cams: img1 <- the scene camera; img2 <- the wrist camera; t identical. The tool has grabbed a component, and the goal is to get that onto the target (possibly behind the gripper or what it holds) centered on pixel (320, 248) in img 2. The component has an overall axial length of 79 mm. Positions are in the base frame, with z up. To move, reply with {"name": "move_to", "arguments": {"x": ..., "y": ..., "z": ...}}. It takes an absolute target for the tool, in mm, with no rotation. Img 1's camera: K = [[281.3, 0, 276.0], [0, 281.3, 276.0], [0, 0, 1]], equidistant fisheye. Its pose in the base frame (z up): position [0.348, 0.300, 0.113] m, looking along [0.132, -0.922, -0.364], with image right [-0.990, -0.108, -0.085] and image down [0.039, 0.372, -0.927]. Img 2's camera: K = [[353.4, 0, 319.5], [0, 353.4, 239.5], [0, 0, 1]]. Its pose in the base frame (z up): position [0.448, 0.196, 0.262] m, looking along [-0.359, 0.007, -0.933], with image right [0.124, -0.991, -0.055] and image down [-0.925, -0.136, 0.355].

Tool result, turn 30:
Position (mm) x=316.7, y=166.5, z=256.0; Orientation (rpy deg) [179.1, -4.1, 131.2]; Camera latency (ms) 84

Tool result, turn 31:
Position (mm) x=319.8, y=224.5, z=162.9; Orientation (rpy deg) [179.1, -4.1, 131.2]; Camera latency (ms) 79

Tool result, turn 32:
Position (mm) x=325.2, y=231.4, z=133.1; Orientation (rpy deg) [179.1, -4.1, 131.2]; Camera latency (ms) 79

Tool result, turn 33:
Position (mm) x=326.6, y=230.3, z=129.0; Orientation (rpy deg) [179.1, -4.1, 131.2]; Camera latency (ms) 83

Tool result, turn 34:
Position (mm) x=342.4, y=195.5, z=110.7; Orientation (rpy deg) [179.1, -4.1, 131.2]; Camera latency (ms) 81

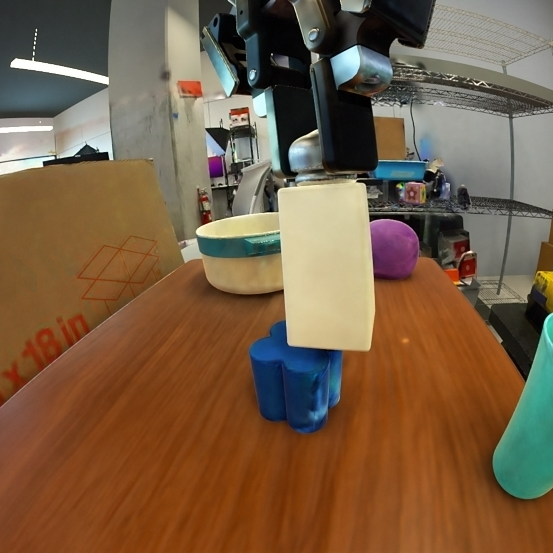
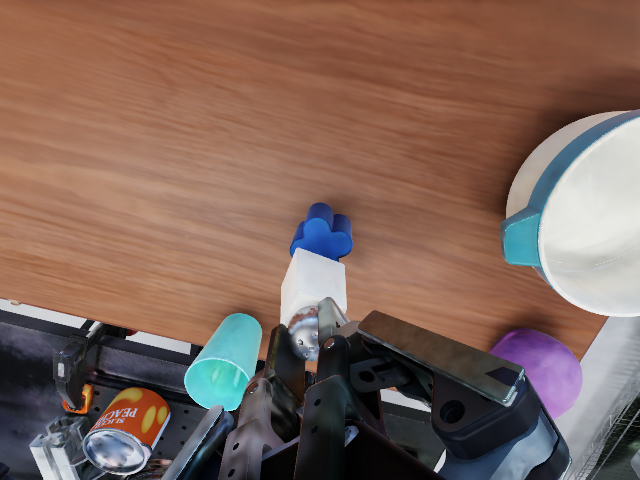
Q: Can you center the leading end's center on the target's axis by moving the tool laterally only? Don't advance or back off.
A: {"name": "move_to", "arguments": {"x": 359.4, "y": 192.5, "z": 110.7}}

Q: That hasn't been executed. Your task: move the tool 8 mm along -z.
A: {"name": "move_to", "arguments": {"x": 342.4, "y": 195.5, "z": 102.7}}
